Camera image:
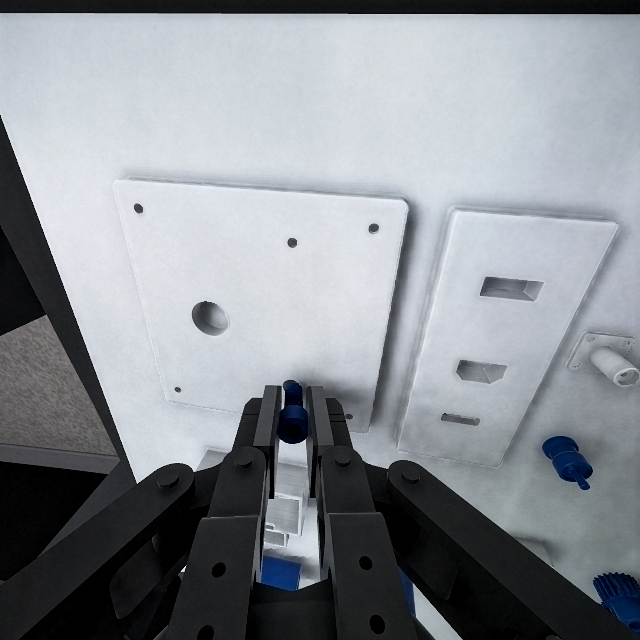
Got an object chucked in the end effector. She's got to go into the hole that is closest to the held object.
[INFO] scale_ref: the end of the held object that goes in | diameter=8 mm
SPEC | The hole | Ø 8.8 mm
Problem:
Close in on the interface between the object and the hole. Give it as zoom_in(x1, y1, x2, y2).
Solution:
zoom_in(230, 350, 330, 450)
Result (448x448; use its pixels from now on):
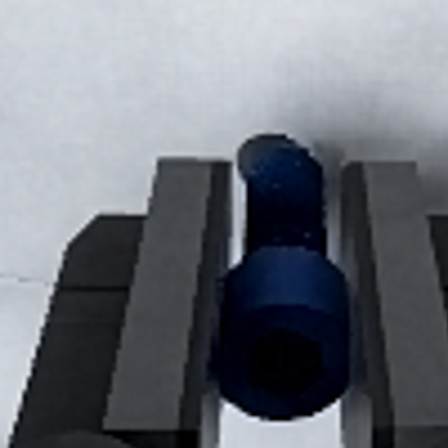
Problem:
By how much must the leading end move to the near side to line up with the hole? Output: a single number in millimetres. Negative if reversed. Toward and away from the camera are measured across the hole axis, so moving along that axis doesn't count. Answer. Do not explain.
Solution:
-2.9
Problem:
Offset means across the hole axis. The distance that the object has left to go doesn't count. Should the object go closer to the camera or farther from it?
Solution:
Farther
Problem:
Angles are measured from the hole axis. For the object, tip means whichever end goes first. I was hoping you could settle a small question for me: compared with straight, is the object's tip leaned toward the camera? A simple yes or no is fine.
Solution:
No
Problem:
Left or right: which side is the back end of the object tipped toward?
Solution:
Right
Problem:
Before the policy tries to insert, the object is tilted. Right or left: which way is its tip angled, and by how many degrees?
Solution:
Left, 10 degrees
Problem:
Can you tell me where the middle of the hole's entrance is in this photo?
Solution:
x=277, y=168
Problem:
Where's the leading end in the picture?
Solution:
x=286, y=178
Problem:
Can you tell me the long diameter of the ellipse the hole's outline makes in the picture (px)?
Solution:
83 px
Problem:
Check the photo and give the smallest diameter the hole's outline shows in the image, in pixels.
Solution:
62 px
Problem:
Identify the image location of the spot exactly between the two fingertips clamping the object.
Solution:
x=283, y=288
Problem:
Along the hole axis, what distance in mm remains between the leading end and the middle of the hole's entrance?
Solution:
4.2 mm
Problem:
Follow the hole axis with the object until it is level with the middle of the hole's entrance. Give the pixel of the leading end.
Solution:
x=295, y=152
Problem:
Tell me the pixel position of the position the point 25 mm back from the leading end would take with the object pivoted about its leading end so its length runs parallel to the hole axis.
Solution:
x=219, y=365
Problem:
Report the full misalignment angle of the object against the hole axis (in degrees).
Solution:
15°
